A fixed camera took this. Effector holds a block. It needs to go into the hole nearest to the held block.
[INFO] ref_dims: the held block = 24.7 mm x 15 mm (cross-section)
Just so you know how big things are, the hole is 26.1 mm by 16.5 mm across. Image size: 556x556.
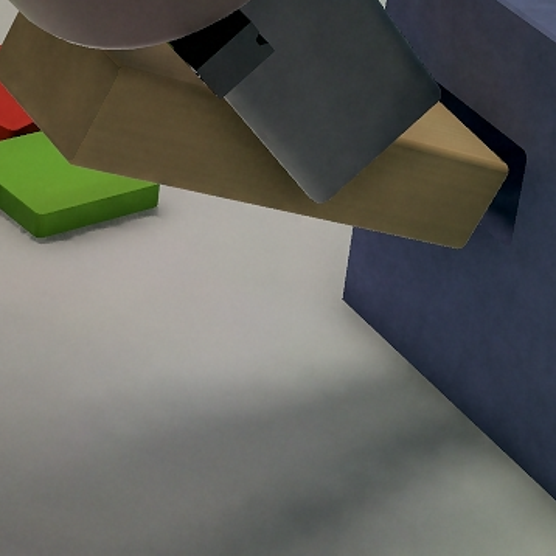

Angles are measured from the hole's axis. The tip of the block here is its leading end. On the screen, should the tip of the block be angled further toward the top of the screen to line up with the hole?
Yes
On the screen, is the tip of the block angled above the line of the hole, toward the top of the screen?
No
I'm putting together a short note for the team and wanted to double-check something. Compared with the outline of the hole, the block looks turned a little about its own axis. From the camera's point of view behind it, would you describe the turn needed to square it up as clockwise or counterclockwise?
Counterclockwise
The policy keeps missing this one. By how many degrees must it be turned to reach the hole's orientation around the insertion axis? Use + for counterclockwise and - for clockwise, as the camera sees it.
5°
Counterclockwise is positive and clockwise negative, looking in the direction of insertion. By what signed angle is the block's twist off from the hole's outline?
-5°
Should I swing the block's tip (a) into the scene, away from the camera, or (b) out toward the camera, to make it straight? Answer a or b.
b
